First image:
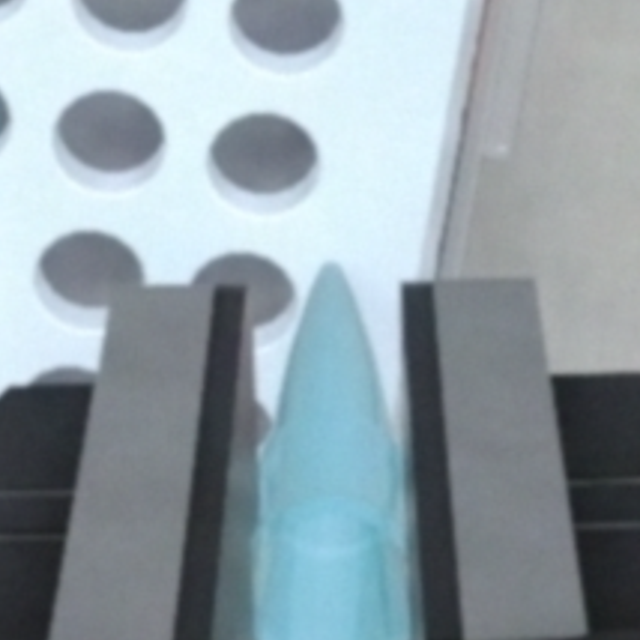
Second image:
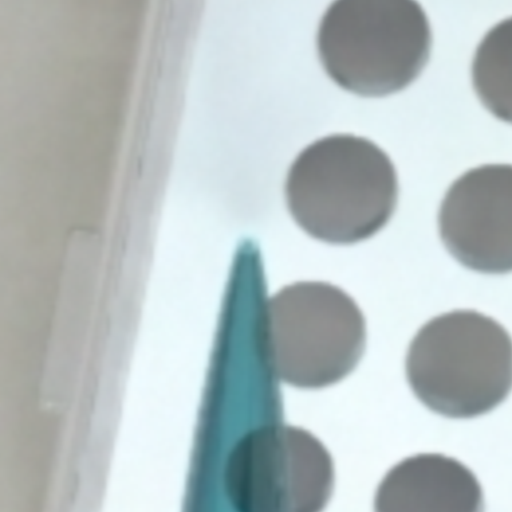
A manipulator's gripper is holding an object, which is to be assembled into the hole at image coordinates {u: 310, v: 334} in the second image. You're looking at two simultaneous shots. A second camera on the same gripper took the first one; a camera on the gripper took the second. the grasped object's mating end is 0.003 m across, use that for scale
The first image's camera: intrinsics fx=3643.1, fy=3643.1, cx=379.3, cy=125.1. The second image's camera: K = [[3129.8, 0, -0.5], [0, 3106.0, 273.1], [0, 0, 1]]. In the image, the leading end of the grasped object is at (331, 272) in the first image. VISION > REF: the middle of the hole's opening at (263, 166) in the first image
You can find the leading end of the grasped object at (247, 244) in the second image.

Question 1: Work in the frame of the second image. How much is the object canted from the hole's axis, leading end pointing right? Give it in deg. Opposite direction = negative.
1
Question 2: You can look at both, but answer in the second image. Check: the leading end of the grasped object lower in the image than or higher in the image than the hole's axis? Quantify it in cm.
0.7 cm higher
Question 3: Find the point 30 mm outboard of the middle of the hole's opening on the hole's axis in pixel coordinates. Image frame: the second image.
(321, 460)
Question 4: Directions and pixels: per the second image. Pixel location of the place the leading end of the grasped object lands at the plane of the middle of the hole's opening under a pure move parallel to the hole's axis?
(247, 236)
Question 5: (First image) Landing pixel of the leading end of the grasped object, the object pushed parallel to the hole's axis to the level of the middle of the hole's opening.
(331, 256)
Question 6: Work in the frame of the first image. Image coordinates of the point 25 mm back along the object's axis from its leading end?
(331, 362)
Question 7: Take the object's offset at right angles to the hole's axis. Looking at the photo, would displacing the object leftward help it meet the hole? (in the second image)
No
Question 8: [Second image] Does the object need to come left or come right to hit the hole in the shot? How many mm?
Right, 4 mm
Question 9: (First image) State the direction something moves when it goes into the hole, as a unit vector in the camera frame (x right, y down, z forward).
[0.00, -0.39, 0.92]
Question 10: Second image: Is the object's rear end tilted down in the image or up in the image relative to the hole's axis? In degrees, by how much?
12° down
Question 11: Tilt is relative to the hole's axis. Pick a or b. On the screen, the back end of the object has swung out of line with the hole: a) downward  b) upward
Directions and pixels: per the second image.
a
